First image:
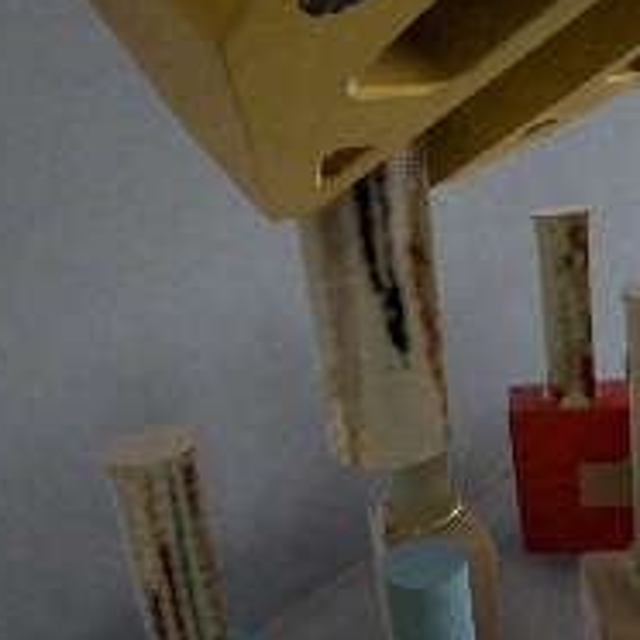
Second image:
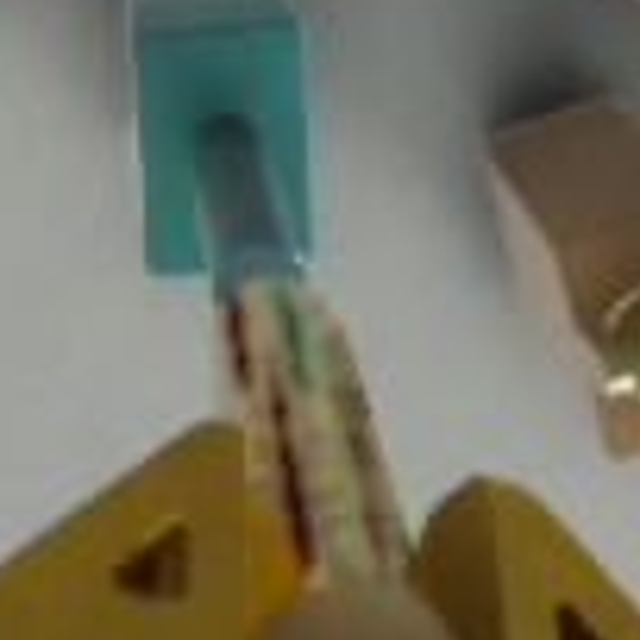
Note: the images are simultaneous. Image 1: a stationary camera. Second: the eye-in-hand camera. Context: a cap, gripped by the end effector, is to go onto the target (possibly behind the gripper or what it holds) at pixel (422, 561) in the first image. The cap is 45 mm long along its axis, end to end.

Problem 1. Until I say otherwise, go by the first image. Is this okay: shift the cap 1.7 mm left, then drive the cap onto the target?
No. That move goes the wrong way. Move the cap 1.7 mm right. Then push it straight on.
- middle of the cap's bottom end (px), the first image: [390, 441]
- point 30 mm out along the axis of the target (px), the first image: [388, 296]
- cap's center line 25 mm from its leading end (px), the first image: [361, 202]
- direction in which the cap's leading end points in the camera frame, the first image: [0.11, 0.95, 0.28]
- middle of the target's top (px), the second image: [259, 290]
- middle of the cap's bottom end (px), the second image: [272, 343]
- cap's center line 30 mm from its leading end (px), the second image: [317, 548]
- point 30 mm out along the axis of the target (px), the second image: [299, 454]
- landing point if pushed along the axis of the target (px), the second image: [255, 273]
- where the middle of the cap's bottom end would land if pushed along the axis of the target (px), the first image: [406, 561]
